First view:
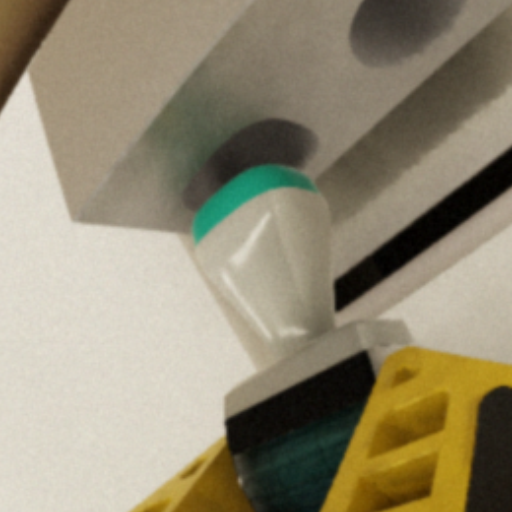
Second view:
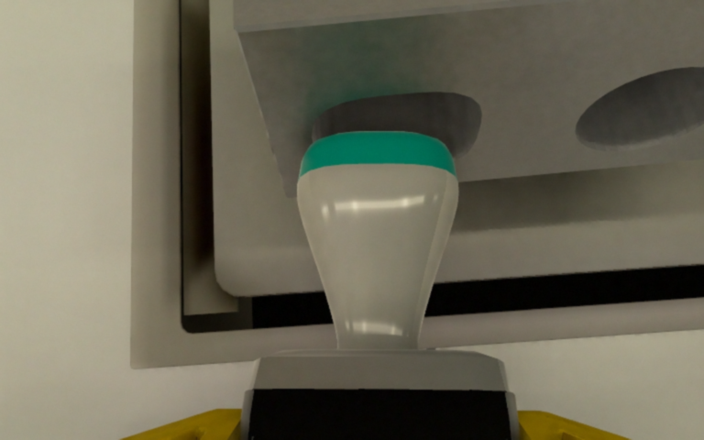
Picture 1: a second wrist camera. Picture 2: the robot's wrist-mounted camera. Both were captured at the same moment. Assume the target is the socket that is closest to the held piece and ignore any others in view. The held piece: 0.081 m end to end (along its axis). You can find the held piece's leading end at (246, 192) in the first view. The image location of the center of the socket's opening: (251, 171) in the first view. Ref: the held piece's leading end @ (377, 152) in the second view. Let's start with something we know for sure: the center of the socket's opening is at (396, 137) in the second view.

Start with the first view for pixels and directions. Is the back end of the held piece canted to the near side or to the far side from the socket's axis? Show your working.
If it were straight, the held piece would be seen about 59° from end-on
It's seen about 62° from end-on
Its back end leans 62 - 59 = 3° to the far side, so its leading end points to the near side
So: Far side
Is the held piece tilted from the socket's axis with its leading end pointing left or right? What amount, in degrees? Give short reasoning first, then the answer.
Leading end at (246, 192)
50 mm back along its center line: (333, 415)
If it were straight, that would be at (353, 404)
The difference has a component of 23.8 px left
At about 5.37 px/mm, that's 23.8 / 5.37 = 4.4 mm
Its back end leans asin(4.4 / 50) = 5° that way, so its leading end points right
So: 5° right
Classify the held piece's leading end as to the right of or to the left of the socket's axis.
Left
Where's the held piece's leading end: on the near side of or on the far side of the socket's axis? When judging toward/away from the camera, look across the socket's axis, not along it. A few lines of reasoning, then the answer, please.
The first view: leading end at (246, 192), socket at (251, 171)
The second view: leading end at (377, 152), socket at (396, 137)
Let g be the gap along the axis, d the offset away from the first view's camera, and s the offset to the right in the first view
s ≈ -3.1 mm
In the first view it looks 3.3 mm out along the axis: 0.85 g + 0.53 d + 0.01 s = 3.3
In the second view it looks -3.8 mm across the axis (right is positive): -0.59 d + 0.8 s = -3.8
Solving: g = 2.5 mm, d = 2.2 mm
So: Far side
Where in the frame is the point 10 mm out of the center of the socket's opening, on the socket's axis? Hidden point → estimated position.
(271, 208)
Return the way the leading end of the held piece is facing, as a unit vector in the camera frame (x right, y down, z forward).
[-0.32, -0.89, 0.31]
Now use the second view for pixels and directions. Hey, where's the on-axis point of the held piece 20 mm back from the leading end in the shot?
(377, 256)
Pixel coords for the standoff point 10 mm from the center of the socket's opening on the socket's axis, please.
(402, 186)
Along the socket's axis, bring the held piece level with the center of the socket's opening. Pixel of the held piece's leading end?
(375, 140)
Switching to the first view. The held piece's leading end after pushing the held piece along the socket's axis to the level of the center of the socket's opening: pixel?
(241, 183)
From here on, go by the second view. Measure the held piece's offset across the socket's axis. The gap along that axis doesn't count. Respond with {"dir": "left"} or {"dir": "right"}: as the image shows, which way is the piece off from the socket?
{"dir": "left"}
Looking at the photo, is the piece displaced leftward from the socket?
Yes
